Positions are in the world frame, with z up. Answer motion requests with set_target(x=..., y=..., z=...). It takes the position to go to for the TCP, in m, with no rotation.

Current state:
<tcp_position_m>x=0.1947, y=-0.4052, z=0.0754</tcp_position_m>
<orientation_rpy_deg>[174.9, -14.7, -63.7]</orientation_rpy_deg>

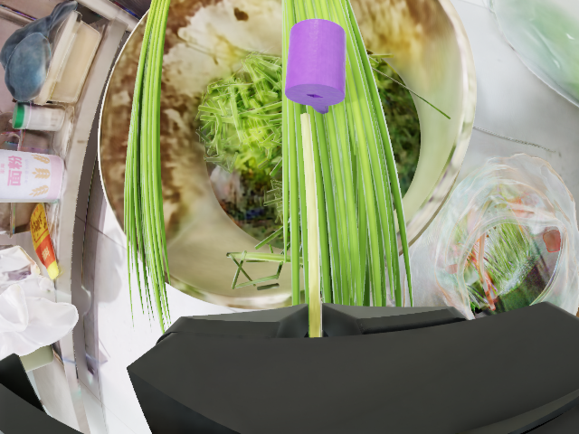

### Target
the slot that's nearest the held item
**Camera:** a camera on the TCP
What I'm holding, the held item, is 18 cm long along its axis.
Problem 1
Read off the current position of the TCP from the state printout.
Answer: x=0.1947, y=-0.4052, z=0.0754
